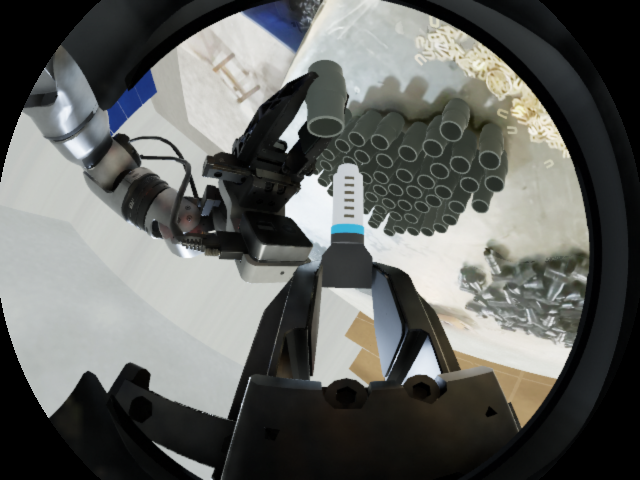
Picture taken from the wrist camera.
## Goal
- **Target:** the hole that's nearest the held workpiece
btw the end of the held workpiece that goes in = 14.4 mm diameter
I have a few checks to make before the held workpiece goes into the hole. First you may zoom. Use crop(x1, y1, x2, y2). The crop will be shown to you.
crop(240, 50, 480, 290)
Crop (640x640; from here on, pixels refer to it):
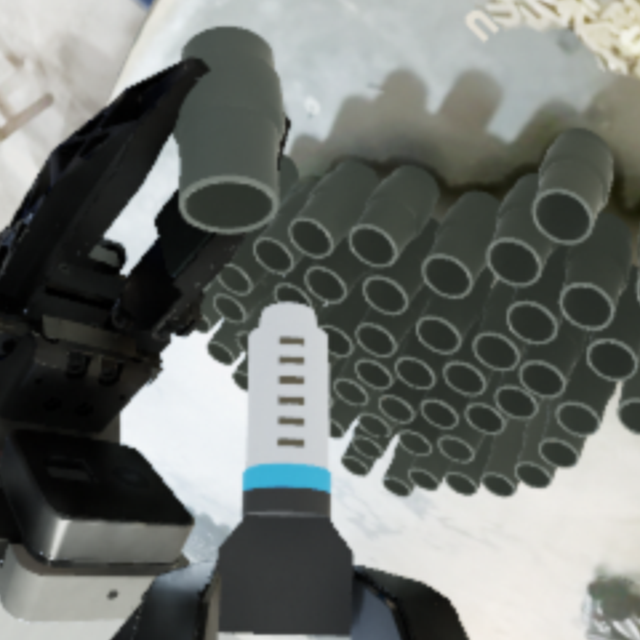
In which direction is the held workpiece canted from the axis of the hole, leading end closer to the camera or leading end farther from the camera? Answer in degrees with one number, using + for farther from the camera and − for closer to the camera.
1
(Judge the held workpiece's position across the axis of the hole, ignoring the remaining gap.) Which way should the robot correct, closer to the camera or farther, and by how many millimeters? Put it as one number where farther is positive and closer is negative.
+2.6 mm
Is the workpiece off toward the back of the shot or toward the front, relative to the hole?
Toward the front
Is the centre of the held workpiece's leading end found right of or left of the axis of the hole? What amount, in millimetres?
Right, 11.2 mm
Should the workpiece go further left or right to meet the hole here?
left
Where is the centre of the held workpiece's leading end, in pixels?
(288, 314)
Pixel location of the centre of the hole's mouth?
(228, 208)
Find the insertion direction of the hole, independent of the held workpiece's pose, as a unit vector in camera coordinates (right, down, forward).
[0.00, -0.99, 0.13]
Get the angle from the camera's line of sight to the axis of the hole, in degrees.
54°
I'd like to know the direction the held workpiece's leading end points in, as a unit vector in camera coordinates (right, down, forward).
[0.04, -0.99, 0.13]
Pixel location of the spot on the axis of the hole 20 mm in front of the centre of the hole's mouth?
(229, 290)
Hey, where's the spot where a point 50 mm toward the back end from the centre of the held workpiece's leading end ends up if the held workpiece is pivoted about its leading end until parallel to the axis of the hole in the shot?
(294, 587)
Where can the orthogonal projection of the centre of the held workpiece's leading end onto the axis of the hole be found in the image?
(229, 321)
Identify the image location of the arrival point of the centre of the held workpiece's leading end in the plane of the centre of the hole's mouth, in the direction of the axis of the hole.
(282, 200)
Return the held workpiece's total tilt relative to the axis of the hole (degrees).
2°
